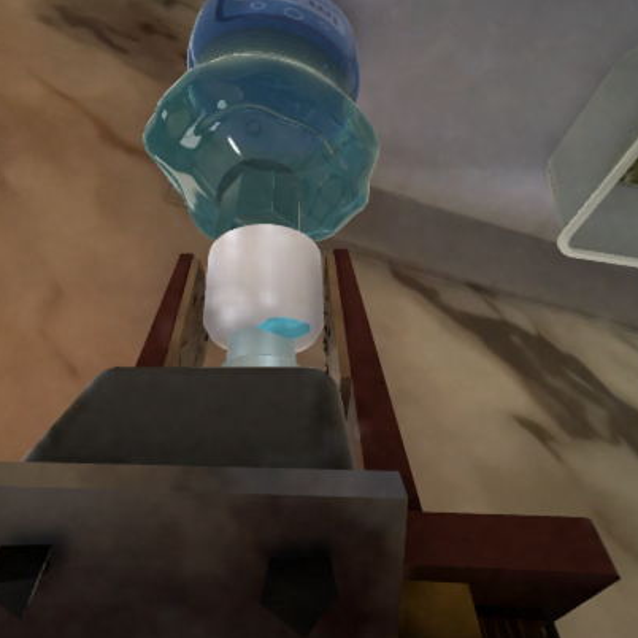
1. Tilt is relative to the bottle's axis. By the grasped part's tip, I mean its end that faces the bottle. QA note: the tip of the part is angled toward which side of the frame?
Left
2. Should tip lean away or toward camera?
away
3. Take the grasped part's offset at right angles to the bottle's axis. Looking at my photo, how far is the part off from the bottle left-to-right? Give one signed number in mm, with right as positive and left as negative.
+2.1 mm
